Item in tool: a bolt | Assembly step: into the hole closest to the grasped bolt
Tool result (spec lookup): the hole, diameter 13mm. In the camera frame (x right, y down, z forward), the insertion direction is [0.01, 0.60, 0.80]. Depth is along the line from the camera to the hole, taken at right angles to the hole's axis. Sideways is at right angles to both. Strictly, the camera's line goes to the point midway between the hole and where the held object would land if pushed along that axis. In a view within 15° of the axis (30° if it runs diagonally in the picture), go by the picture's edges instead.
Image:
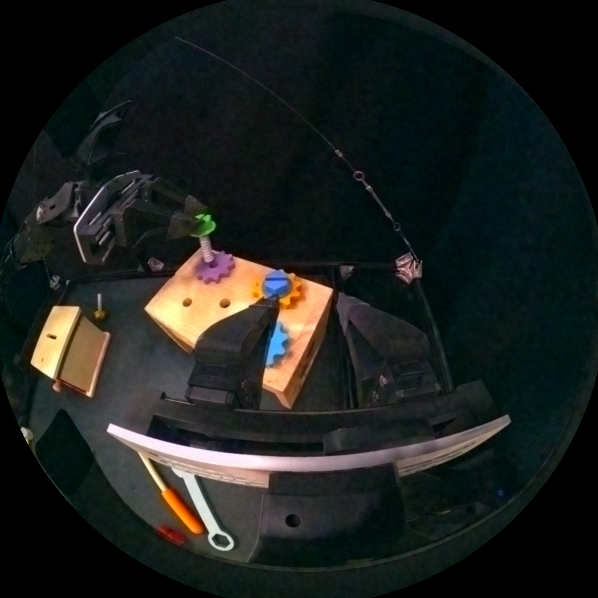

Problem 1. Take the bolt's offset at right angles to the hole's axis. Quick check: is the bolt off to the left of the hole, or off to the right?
It's off to the left.

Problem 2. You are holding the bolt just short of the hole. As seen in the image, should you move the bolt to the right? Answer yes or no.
Yes

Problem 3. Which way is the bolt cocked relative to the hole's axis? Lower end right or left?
left

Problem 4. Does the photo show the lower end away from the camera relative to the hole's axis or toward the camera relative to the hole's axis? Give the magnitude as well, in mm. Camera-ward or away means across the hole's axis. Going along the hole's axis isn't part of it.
5.5 mm away

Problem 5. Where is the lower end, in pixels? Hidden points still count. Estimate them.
(209, 260)

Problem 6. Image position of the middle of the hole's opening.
(213, 264)

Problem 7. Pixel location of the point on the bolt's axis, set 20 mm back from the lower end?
(205, 247)

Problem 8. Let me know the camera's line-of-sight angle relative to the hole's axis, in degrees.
51

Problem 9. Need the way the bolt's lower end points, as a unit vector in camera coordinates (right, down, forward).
[-0.07, 0.66, 0.75]

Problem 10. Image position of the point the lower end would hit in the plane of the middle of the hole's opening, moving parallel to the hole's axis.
(210, 263)
